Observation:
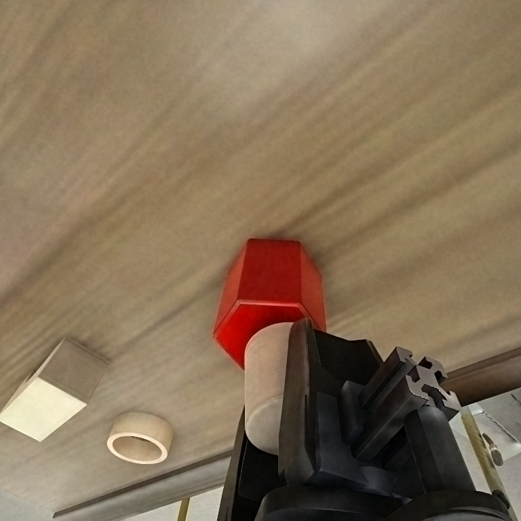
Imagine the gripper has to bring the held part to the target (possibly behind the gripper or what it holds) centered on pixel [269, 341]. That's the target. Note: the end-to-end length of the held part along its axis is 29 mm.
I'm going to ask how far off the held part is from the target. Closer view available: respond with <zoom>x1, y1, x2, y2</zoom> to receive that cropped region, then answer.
<zoom>120, 170, 420, 470</zoom>
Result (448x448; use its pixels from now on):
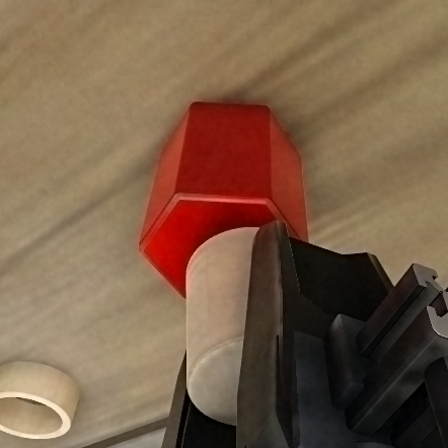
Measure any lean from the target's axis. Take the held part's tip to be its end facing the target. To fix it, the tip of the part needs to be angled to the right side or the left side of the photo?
It needs to be angled to the right side.
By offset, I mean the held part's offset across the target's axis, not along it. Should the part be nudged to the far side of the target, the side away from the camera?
Yes
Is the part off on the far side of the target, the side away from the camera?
No
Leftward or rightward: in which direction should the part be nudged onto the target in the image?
Leftward
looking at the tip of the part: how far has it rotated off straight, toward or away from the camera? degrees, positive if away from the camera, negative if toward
+4°
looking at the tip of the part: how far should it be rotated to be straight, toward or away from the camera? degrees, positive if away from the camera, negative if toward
-4°
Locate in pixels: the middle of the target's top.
[223, 255]
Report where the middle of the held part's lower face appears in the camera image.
[247, 271]
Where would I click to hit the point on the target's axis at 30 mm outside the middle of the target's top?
[213, 368]
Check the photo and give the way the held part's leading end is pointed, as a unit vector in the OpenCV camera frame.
[-0.04, -0.53, 0.85]
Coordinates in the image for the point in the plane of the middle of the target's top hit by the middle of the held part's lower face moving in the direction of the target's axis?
[247, 254]
